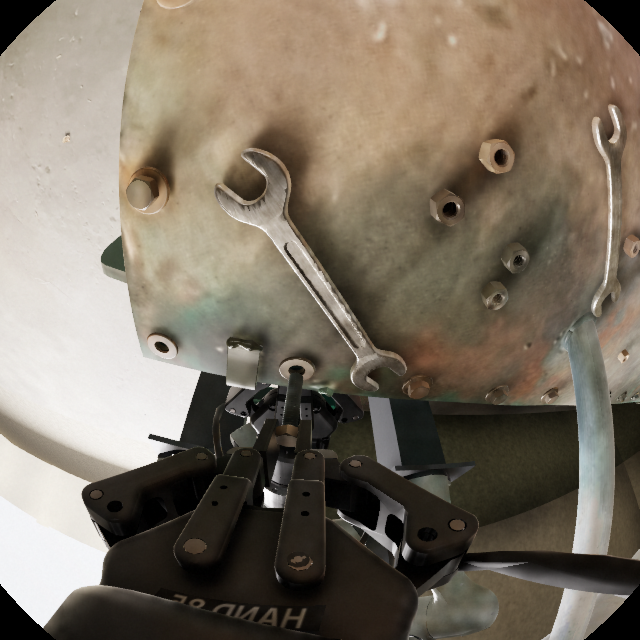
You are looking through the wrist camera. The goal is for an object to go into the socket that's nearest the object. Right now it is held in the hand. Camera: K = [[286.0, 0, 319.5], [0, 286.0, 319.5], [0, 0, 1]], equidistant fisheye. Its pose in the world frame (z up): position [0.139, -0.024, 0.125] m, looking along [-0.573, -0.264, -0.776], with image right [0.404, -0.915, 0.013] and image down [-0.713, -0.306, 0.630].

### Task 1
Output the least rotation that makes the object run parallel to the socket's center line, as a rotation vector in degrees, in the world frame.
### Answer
[3, 1, 0]
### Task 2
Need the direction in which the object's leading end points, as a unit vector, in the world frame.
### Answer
[0.02, -0.06, -1.00]
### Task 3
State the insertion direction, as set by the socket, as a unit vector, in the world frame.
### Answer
[0.00, 0.00, -1.00]
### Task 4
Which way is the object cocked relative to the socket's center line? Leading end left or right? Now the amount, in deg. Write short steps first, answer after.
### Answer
Leading end at (296, 376)
30 mm back along its center line: (291, 416)
If it were straight, that would be at (294, 416)
The difference has a component of 3.2 px left
At about 1.76 px/mm, that's 3.2 / 1.76 = 1.8 mm
Its back end leans asin(1.8 / 30) = 3° that way, so its leading end points right
=> Right, 3°
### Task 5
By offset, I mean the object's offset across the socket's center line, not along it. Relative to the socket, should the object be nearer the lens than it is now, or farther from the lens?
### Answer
Farther
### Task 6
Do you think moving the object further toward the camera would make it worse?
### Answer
Yes
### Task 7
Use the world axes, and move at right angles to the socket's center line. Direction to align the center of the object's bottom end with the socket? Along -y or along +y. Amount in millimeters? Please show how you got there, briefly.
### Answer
Move right ≈ 0.1 mm, along [0.31, -0.95, 0.00]
Move to the far side ≈ 1.5 mm, along [-0.95, -0.31, 0.00]
y: 0.1 × -0.95 + 1.5 × -0.31 = -0.6 mm
=> -y, 0.6 mm
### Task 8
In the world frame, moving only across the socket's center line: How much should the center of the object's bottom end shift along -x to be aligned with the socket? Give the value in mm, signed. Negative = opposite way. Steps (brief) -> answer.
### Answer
Move right ≈ 0.1 mm, along [0.31, -0.95, 0.00]
Move to the far side ≈ 1.5 mm, along [-0.95, -0.31, 0.00]
x: 0.1 × 0.31 + 1.5 × -0.95 = -1.4 mm
=> 1.4
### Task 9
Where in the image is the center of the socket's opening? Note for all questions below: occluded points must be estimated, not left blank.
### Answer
(296, 370)
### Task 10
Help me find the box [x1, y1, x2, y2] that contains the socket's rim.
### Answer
[288, 365, 305, 376]
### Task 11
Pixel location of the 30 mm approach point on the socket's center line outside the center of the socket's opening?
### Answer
(294, 409)
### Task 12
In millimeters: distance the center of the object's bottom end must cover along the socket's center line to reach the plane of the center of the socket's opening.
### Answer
6.0 mm
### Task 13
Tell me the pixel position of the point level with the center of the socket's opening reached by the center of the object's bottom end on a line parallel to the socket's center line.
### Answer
(296, 369)
